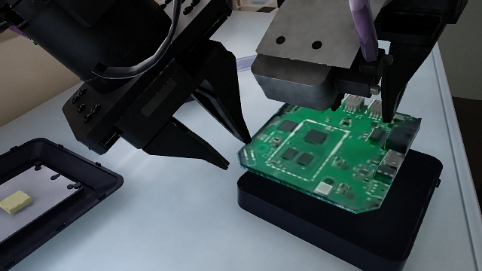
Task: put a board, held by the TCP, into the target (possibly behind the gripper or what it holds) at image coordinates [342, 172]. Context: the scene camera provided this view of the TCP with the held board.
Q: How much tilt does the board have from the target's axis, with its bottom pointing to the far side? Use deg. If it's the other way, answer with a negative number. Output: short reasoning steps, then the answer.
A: Bottom at [327, 141]
10 mm back along its center line: [327, 130]
If it were straight, that would be at [329, 129]
The difference has a component of 0.9 px to the near side
At about 0.75 px/mm, that's 0.9 / 0.75 = 1.2 mm
Its top leans asin(1.2 / 10) = 7° that way, so its bottom points to the far side
Final answer: 7
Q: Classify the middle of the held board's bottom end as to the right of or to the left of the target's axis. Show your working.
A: Bottom at [327, 141], target at [342, 172]
Gap along the axis ≈ 11.1 mm
Pushed straight in, it lands at [325, 153]
Its miss has a component of 20.1 px left
Scale that way ≈ 1.45 px/mm
Offset = 20.1 / 1.45 = 13.9 mm
Final answer: left
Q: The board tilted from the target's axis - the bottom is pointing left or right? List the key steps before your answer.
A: Bottom at [327, 141]
10 mm back along its center line: [327, 130]
If it were straight, that would be at [329, 129]
The difference has a component of 1.4 px left
At about 1.45 px/mm, that's 1.4 / 1.45 = 1.0 mm
Its top leans asin(1.0 / 10) = 6° that way, so its bottom points right
Final answer: right
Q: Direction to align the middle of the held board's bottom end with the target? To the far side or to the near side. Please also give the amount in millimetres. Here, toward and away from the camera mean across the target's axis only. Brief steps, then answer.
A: Bottom at [327, 141], target at [342, 172]
Gap along the axis ≈ 11.1 mm
Pushed straight in, it lands at [325, 153]
Its miss has a component of 15.4 px to the far side
Scale that way ≈ 0.83 px/mm
Offset = 15.4 / 0.83 = 18.6 mm
Final answer: 18.6 mm to the near side
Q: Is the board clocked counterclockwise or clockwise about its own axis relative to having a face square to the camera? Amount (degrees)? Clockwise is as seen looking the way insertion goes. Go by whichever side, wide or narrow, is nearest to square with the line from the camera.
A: 25° clockwise
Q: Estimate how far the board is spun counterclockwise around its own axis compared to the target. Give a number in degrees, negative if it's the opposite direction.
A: 0
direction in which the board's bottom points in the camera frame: [0.14, 0.77, 0.62]
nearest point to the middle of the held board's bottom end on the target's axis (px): [345, 159]
